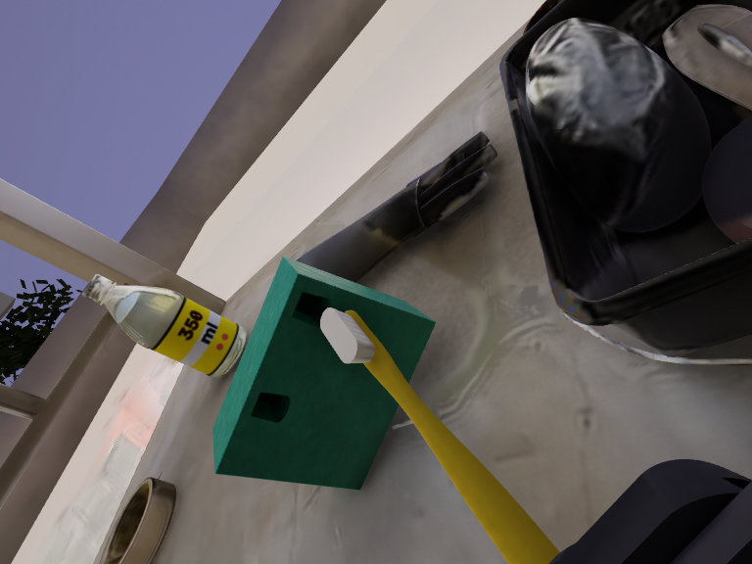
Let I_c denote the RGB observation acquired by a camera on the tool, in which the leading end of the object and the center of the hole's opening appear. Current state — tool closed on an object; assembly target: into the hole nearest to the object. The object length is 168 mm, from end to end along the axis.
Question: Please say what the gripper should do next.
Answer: Tilt the object's tail end 8° to the left and 16° toward the top of the picture, pivoting on its leading end. Shift the object 5.3 mm to the left and 2.6 mm toward the bottom of the picture. Then push it straight in.
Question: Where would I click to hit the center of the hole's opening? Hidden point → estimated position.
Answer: (313, 309)
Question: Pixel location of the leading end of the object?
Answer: (335, 315)
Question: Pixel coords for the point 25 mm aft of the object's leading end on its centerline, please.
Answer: (362, 351)
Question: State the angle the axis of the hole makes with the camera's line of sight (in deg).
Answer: 23°
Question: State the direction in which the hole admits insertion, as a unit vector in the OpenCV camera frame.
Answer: [-0.37, -0.25, 0.89]
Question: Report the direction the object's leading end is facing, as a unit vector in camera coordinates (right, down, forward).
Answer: [-0.48, -0.50, 0.72]
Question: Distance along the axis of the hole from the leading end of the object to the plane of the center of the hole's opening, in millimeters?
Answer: 17.4 mm
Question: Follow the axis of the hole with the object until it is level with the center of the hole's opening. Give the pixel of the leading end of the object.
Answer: (324, 302)
